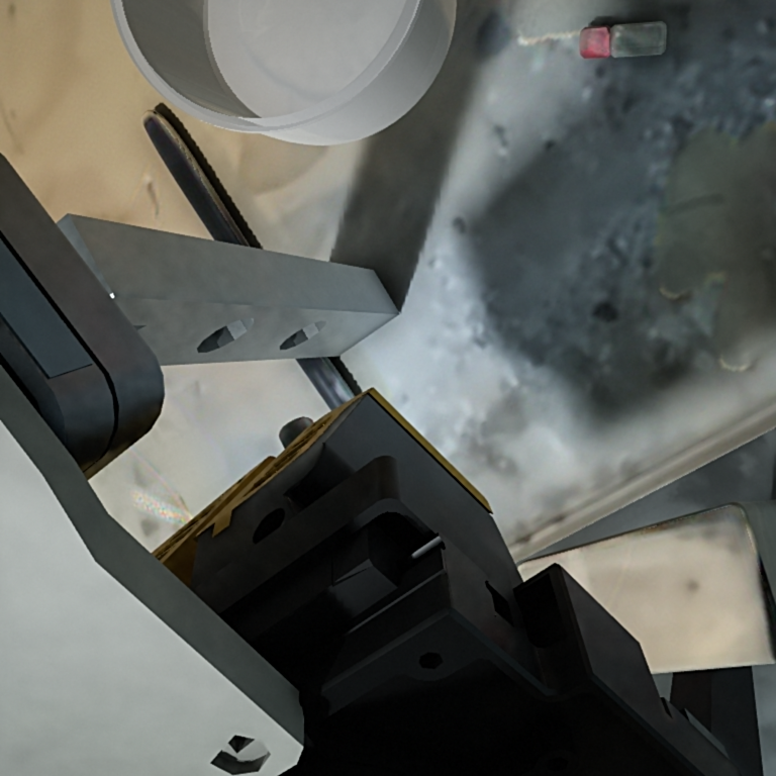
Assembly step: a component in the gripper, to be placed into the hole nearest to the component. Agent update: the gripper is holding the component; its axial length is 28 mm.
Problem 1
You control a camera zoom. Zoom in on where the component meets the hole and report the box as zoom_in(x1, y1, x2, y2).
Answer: zoom_in(100, 200, 340, 440)
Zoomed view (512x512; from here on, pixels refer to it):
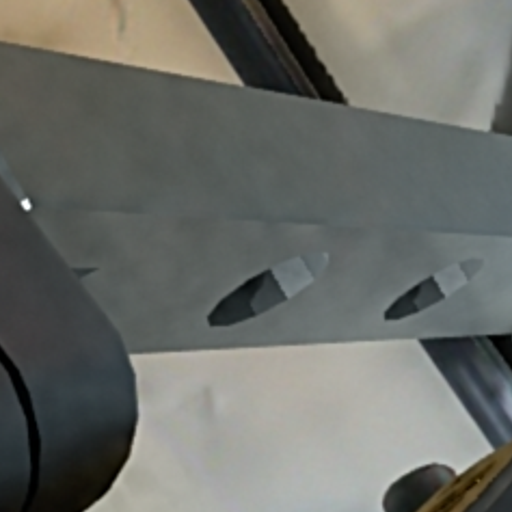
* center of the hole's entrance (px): [268, 289]
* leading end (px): [414, 481]
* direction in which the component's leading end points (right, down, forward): [-0.48, -0.82, 0.33]
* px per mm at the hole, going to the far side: 2.6
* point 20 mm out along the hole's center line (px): [364, 455]
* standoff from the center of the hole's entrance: 25.0 mm
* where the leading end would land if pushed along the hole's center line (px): [293, 274]

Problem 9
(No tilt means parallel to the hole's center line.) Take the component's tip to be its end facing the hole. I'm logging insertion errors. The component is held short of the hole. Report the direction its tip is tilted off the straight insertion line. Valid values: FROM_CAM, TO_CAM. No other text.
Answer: FROM_CAM

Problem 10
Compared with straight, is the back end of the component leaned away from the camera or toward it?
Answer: Toward the camera

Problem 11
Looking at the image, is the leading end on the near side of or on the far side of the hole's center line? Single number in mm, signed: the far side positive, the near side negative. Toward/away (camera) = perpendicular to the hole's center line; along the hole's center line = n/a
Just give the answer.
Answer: -0.5
